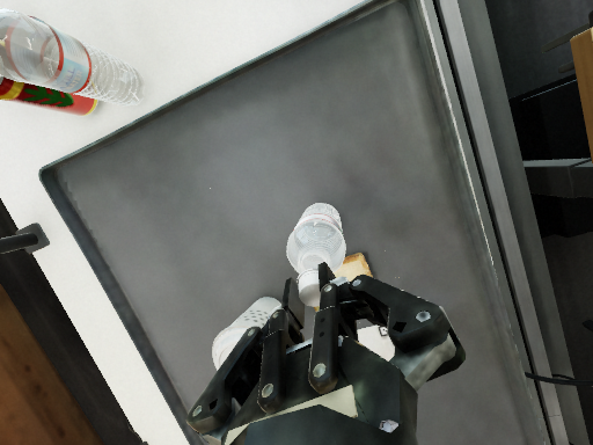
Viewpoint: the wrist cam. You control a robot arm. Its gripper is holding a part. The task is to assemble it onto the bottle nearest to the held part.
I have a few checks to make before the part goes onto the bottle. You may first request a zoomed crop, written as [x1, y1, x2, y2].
[250, 210, 370, 330]
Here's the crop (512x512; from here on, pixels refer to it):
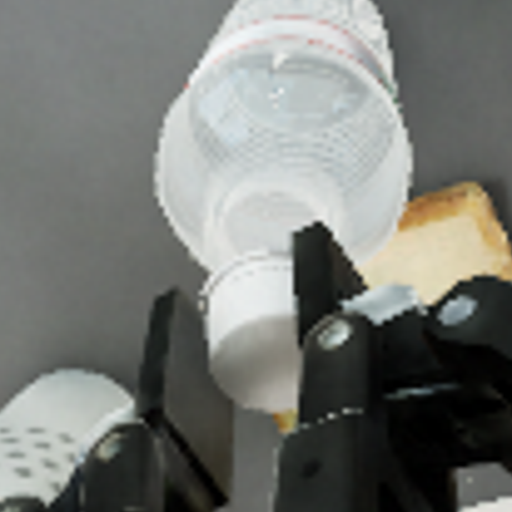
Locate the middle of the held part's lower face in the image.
(271, 302)
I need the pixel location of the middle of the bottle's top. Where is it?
(271, 244)
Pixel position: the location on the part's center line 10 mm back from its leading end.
(277, 339)
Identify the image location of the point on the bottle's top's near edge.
(278, 191)
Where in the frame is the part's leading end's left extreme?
(200, 300)
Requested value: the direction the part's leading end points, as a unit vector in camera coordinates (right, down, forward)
[-0.04, -0.49, 0.87]
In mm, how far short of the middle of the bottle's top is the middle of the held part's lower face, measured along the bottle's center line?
Can't tell exactly at this size: about 0 to 20 mm. A closer look would help.
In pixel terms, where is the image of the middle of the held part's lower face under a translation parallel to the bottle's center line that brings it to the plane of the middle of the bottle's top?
(273, 289)
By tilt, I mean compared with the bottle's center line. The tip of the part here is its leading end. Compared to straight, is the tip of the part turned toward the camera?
Yes
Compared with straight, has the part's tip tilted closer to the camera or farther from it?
Closer to the camera.
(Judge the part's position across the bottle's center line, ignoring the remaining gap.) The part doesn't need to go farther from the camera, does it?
No, it doesn't.
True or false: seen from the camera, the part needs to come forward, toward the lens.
True
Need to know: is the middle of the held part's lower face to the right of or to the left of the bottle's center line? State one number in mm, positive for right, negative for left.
+1.4
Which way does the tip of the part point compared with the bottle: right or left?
Left
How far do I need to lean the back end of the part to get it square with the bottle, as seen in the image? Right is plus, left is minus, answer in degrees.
-10°
